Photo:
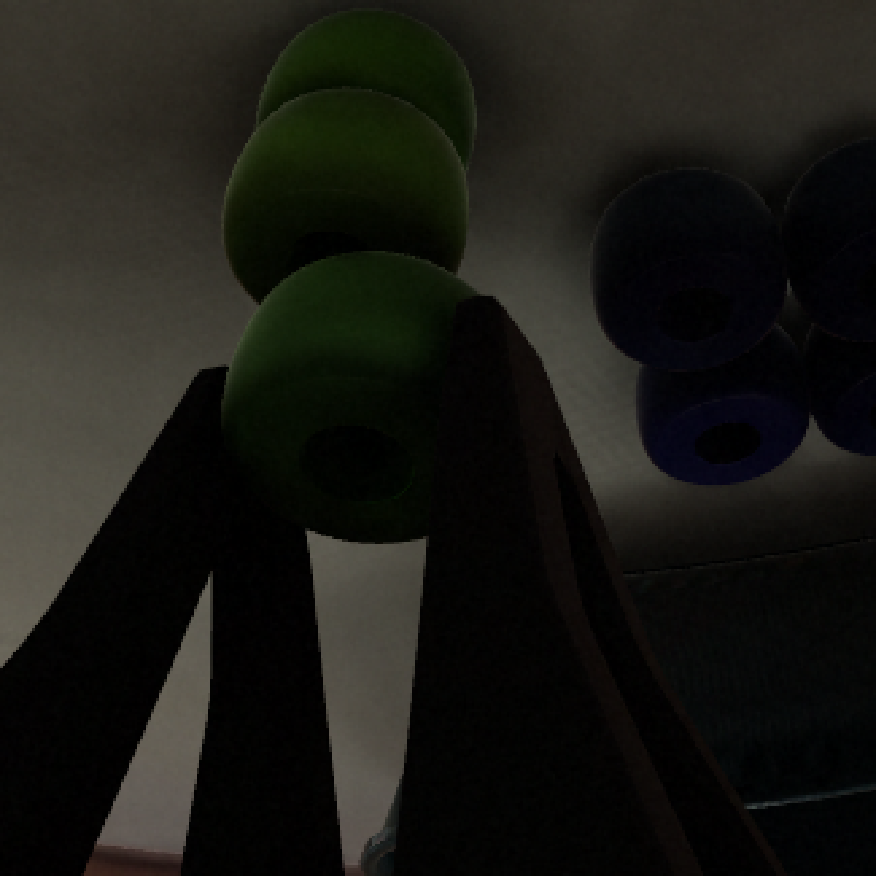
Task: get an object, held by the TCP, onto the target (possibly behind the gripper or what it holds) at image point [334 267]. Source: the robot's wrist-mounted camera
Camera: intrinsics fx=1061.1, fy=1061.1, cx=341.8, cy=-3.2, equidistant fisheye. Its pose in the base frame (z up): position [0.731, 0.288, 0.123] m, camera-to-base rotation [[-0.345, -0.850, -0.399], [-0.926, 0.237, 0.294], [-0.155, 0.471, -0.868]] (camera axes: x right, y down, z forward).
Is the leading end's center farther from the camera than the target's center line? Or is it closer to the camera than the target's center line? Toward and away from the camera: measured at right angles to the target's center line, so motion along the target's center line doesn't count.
Farther

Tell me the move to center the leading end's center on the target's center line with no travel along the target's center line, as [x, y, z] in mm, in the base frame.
[4.3, 5.7, 0.0]

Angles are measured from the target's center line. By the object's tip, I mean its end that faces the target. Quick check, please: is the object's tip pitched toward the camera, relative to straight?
No

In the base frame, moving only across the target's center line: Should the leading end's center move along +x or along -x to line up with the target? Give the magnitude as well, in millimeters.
+x, 4 mm

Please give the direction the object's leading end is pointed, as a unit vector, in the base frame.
[-0.12, 0.03, -0.99]

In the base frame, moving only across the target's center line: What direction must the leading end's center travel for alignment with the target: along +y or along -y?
+y
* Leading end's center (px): (385, 342)
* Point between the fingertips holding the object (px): (365, 363)
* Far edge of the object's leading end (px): (365, 425)
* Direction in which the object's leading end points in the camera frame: [0.17, -0.36, 0.92]
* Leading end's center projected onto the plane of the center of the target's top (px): (394, 287)
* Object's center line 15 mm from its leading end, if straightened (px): (365, 453)
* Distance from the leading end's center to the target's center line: 7 mm
